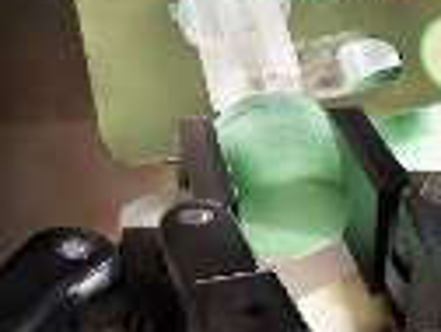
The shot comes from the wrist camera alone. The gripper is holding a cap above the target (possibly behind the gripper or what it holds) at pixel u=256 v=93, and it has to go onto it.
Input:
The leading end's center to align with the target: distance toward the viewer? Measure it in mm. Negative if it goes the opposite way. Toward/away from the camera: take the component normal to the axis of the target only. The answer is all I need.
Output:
-1.7

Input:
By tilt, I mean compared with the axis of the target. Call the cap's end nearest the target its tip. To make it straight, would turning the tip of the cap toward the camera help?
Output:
Yes

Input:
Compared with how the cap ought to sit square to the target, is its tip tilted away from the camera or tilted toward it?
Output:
Away from the camera
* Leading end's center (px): [267, 136]
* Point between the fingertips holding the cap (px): [268, 156]
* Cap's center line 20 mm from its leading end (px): [286, 212]
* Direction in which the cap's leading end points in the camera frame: [-0.07, -0.64, 0.77]
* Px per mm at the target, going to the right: 4.8
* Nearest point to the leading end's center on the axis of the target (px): [268, 139]
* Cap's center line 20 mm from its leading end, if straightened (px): [291, 229]
